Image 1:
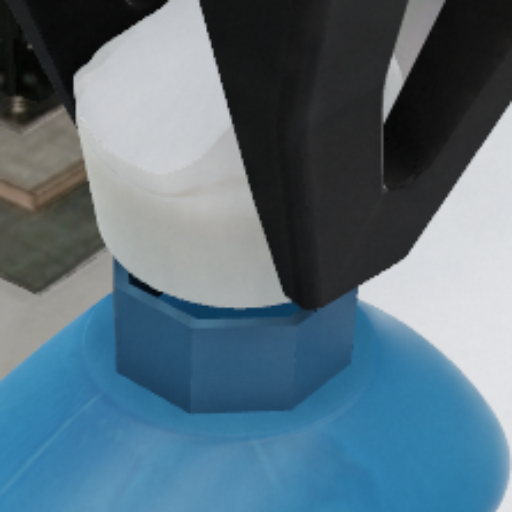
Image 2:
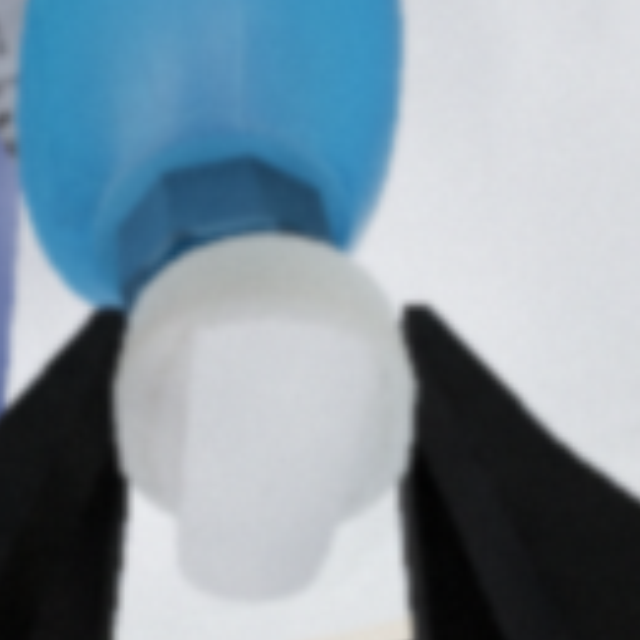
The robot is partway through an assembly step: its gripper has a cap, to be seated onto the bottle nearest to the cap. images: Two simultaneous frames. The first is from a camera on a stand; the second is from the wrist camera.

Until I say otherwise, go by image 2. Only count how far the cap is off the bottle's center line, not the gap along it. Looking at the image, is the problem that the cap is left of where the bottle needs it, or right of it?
It's right of it.
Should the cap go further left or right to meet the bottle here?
left
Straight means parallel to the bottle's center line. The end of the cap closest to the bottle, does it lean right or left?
It leans right.
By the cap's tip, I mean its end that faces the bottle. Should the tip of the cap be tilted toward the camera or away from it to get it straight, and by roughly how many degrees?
Toward the camera, 15°
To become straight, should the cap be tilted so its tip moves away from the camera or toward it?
It should be tilted so its tip moves toward the camera.
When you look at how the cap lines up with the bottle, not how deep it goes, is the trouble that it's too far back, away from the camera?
Yes
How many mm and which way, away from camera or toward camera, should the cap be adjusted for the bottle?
4.3 mm toward the camera.
